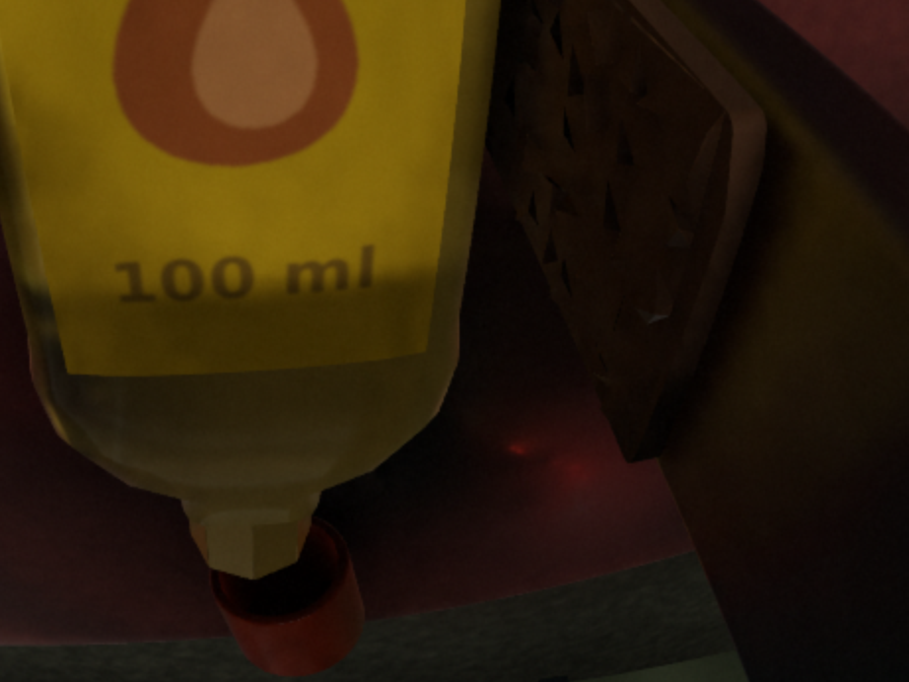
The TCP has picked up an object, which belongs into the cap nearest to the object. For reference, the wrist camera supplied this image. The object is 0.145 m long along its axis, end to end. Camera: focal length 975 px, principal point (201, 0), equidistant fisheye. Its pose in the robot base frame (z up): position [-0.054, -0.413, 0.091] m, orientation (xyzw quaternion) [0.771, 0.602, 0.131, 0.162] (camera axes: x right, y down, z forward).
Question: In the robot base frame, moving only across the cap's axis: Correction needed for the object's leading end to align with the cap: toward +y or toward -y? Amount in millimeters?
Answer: 1.3 mm +y
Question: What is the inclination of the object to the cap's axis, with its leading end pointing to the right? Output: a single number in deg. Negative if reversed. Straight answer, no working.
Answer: -9.6
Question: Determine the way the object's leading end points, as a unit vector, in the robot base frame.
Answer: [0.98, -0.19, -0.06]
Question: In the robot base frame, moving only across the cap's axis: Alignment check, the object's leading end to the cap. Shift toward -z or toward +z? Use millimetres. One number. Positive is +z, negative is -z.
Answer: -1.6
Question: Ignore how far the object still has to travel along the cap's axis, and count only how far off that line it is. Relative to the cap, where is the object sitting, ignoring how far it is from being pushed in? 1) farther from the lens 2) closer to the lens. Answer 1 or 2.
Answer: 2
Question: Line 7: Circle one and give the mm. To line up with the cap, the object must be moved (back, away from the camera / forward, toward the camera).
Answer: Back, away from the camera, 1.2 mm
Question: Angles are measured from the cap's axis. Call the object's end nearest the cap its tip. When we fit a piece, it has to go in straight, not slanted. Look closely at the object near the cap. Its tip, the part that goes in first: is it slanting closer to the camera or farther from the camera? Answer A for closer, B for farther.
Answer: B
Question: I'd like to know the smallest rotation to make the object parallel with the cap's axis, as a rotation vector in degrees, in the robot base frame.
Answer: [0, -4, 11]
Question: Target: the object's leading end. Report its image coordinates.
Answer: (250, 529)
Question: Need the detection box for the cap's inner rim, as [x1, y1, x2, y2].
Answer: [219, 517, 337, 616]
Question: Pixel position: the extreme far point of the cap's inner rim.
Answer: (260, 522)
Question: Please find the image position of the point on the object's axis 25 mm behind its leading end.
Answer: (246, 420)
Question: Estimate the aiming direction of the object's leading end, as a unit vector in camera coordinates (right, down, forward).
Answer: [0.05, 0.88, 0.46]
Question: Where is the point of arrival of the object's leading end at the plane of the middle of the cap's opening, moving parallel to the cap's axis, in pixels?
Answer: (269, 576)
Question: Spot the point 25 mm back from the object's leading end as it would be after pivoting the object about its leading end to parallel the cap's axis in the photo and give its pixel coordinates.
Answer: (205, 414)
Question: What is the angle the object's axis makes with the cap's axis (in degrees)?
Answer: 11.4
